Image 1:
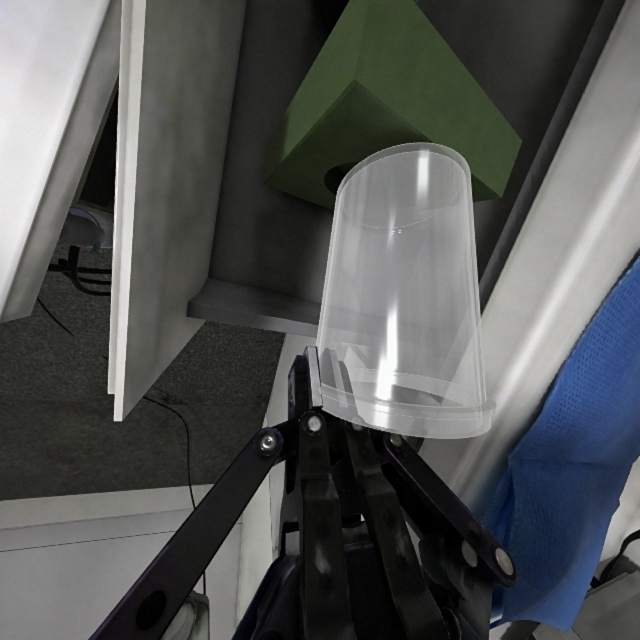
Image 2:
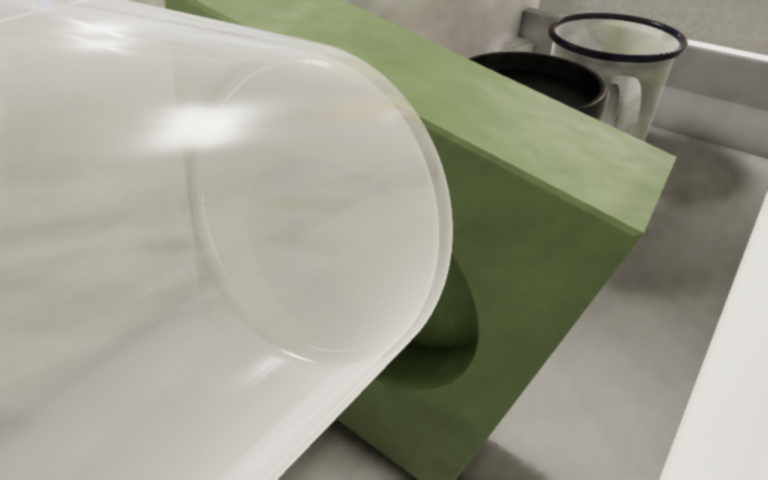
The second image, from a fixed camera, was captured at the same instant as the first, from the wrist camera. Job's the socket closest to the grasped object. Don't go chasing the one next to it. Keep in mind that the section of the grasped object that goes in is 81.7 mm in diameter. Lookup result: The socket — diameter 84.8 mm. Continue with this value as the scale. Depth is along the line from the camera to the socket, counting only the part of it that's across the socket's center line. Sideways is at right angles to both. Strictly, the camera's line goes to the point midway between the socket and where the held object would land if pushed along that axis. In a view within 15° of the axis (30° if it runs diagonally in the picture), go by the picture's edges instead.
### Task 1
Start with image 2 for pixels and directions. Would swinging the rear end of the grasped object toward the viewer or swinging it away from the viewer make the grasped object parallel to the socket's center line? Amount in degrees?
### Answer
Away, 16 deg
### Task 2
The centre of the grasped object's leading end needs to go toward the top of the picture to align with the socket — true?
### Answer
No
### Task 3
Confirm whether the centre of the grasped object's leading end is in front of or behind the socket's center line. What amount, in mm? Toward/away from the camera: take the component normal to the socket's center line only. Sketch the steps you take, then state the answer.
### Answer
Image 2: leading end at [304, 214], socket at [350, 285]
Image 1: leading end at [396, 198], socket at [375, 190]
Let g be the gap along the axis, d the offset away from image 2's camera, and s the offset downward in image 2
s ≈ -22.5 mm
In image 2 it looks -4.4 mm out along the axis: 0.83 g + 0.56 d + 0.05 s = -4.4
In image 1 it looks 14.8 mm across the axis (right is positive): -0.89 d + 0.45 s = 14.8
Solving: g = 14.9 mm, d = -28.0 mm
=> In front, 28.0 mm
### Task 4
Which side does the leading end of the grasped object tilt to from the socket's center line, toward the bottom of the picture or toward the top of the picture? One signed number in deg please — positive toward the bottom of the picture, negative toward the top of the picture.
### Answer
12
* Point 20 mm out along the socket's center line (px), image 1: [369, 216]
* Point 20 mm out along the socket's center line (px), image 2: [308, 327]
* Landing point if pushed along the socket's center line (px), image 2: [341, 185]
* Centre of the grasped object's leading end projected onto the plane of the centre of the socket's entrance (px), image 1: [402, 172]
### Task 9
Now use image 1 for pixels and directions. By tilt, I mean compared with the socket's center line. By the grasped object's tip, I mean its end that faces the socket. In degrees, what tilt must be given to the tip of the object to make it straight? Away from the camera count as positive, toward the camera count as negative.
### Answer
-18°
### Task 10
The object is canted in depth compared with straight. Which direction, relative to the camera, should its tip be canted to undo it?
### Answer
Toward the camera
